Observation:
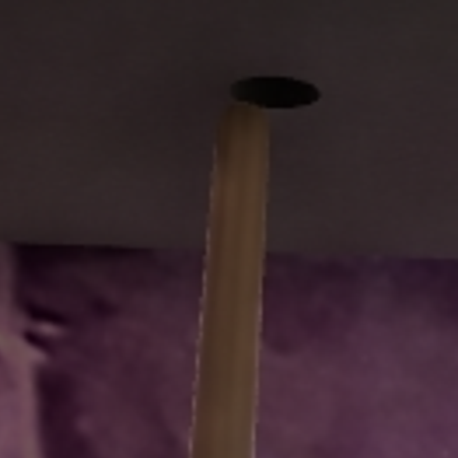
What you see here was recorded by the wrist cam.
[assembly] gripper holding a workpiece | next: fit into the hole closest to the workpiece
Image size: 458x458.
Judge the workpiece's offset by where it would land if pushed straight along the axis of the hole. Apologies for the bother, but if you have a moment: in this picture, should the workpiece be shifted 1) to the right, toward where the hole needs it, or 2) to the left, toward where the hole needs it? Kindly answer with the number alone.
1
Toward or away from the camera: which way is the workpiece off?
Toward the camera
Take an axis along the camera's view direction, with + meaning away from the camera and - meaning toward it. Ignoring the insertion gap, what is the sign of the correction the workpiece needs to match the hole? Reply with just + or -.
+
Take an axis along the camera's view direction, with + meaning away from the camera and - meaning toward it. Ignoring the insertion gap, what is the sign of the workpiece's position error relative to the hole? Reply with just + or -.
-
